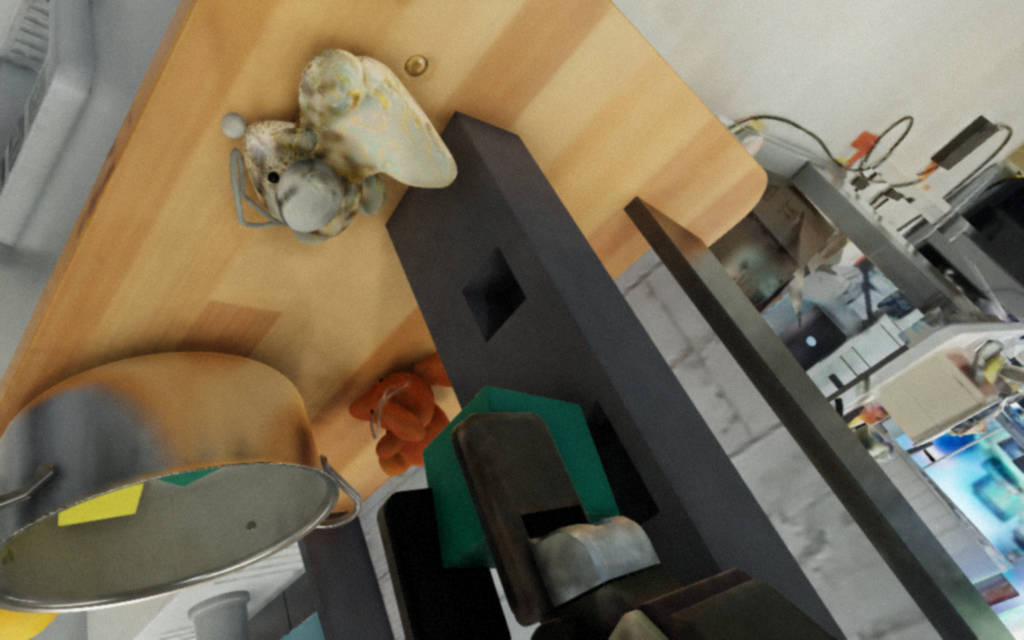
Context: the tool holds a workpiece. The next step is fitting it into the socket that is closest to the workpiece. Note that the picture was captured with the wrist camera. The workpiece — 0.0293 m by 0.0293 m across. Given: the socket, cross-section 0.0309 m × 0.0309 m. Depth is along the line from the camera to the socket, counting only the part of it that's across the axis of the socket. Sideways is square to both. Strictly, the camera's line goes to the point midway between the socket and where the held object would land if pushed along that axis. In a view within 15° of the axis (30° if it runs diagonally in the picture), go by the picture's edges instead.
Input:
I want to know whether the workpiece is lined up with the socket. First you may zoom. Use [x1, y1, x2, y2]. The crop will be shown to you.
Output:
[400, 330, 690, 620]
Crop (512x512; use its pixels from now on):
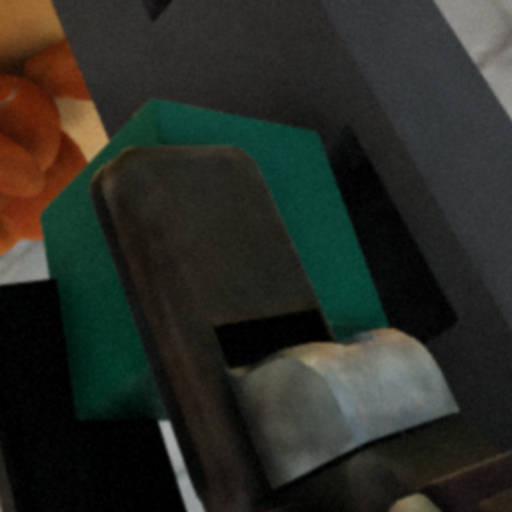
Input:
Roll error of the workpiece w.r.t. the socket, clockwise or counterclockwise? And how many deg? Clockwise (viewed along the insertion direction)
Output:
0°
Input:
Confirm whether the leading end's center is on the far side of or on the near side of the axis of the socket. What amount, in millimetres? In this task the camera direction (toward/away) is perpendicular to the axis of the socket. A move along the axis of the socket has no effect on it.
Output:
1 mm to the far side
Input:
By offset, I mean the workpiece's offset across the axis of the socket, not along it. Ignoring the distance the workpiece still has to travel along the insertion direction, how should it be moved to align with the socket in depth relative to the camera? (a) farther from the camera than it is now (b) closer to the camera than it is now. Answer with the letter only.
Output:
b
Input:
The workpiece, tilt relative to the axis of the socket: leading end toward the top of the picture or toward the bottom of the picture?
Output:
down
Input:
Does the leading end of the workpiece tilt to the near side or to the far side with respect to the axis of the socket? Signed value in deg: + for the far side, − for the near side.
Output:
-3
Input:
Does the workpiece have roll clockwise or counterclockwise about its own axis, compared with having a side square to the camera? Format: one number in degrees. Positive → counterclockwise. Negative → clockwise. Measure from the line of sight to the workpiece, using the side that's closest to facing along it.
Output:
31
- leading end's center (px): [285, 274]
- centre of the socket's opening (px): [330, 269]
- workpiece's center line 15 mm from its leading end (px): [201, 266]
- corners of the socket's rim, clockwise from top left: [226, 228], [348, 122], [459, 321], [312, 416]
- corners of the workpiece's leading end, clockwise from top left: [201, 232], [319, 129], [392, 327], [250, 421]
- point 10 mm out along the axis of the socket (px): [284, 279]
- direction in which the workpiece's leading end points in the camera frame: [0.79, 0.23, 0.57]
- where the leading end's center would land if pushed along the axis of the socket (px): [326, 265]
